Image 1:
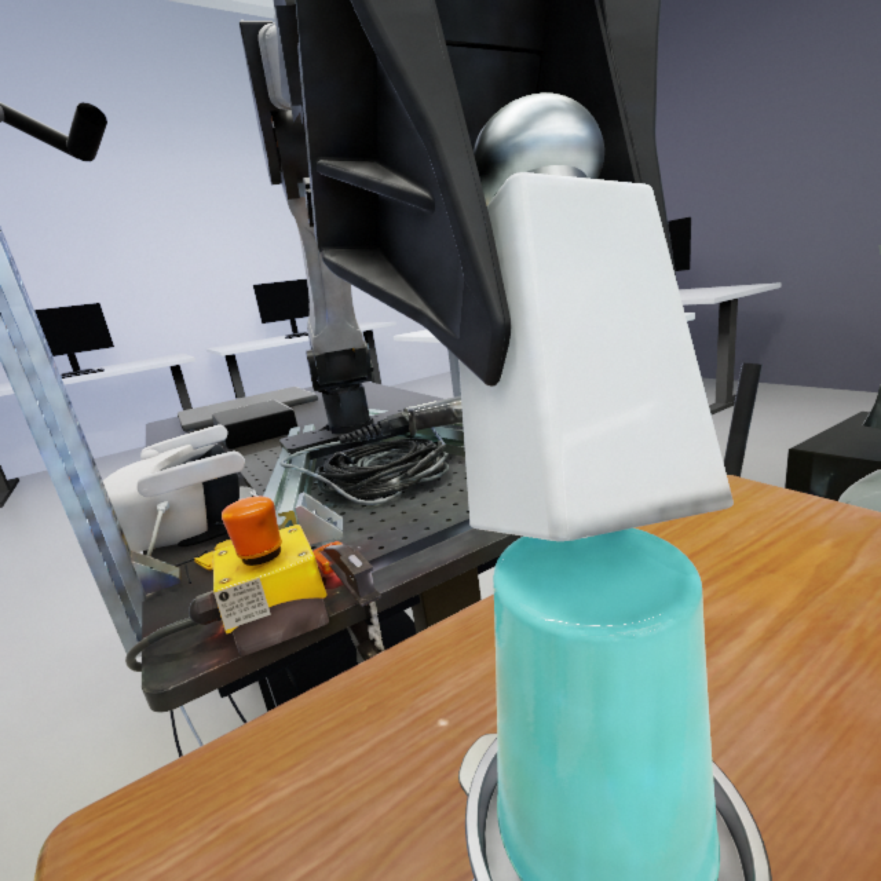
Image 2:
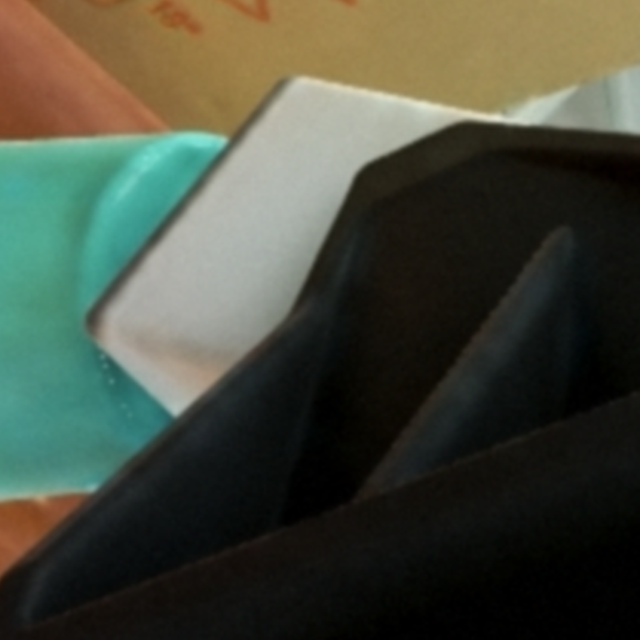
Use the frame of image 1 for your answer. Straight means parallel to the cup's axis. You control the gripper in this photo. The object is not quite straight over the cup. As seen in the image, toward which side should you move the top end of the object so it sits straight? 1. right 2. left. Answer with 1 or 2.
1

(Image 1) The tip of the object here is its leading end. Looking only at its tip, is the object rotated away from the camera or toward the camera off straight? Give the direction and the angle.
Toward the camera, 21°
